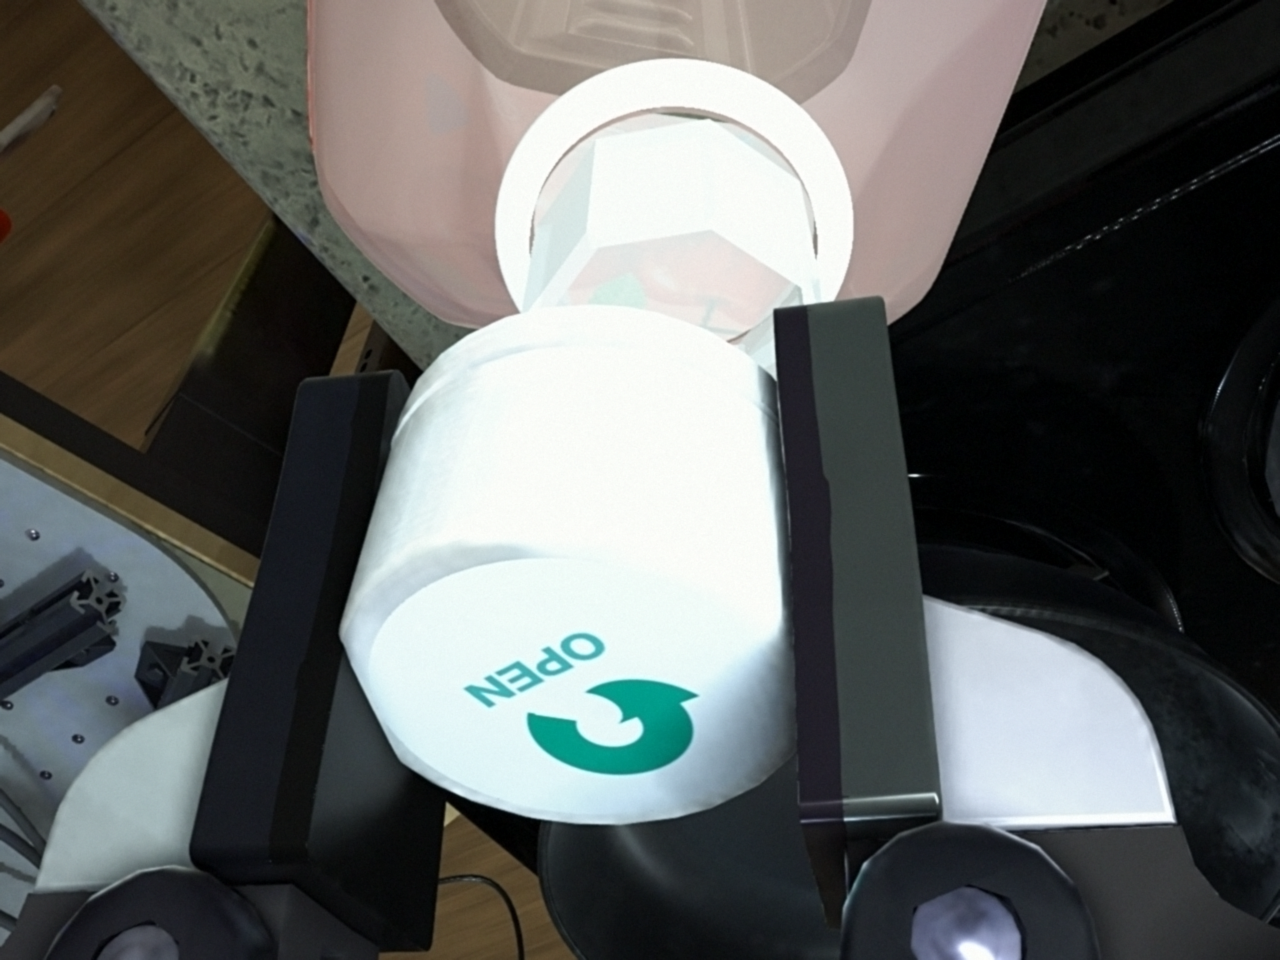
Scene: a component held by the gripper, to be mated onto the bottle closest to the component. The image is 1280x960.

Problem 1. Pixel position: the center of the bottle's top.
(677, 354)

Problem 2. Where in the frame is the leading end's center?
(605, 472)

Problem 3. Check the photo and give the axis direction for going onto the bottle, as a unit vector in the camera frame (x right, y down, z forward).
[0.02, -0.61, 0.79]

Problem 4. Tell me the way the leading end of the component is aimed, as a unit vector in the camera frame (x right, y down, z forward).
[0.05, -0.67, 0.74]

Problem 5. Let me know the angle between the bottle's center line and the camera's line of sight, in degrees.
32°

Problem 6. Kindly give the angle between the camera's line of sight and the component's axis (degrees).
42°

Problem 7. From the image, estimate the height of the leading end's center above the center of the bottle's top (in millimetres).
9 mm

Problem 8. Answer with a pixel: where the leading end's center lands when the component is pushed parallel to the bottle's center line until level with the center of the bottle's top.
(609, 402)

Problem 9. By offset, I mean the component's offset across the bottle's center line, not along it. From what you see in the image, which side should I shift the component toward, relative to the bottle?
The right

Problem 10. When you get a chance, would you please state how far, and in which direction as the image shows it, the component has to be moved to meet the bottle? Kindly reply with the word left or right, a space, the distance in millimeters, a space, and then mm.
right 5 mm

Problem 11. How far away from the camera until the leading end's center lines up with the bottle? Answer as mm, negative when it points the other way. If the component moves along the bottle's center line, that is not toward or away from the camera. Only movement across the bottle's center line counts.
-5

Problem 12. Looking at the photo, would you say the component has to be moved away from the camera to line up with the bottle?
No

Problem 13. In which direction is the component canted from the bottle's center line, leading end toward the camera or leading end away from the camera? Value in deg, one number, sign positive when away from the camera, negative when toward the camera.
-4

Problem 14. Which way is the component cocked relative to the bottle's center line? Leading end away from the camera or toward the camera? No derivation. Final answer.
Toward

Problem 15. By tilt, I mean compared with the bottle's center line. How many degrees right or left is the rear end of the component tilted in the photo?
2° left.

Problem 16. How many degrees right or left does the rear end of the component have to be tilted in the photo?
2° right.

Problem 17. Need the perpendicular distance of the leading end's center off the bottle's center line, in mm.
7 mm
